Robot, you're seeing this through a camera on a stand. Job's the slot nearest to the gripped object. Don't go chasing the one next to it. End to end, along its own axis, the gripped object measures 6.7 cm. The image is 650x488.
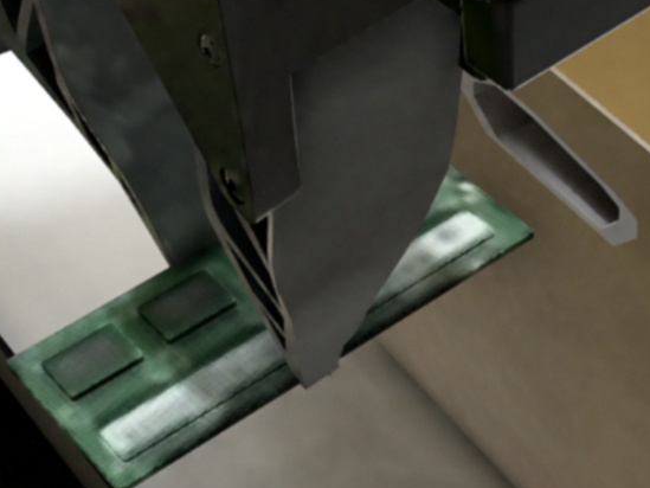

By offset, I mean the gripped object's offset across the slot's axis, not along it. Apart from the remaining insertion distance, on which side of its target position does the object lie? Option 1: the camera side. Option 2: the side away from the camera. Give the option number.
2
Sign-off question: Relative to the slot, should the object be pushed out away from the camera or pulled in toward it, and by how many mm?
In toward the camera, 3.6 mm
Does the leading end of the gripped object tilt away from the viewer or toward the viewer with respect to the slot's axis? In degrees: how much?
0 degrees
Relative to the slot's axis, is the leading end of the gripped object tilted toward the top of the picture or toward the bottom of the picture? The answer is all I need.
up
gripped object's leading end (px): (469, 181)
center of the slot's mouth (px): (543, 152)
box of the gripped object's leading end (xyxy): [406, 130, 535, 236]
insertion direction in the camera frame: [0.83, -0.38, 0.40]
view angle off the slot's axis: 62 degrees
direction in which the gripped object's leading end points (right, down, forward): [0.78, -0.47, 0.41]
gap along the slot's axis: 10.7 mm
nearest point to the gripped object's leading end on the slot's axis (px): (481, 181)
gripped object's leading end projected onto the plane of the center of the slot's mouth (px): (530, 153)
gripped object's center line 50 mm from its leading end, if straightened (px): (153, 325)
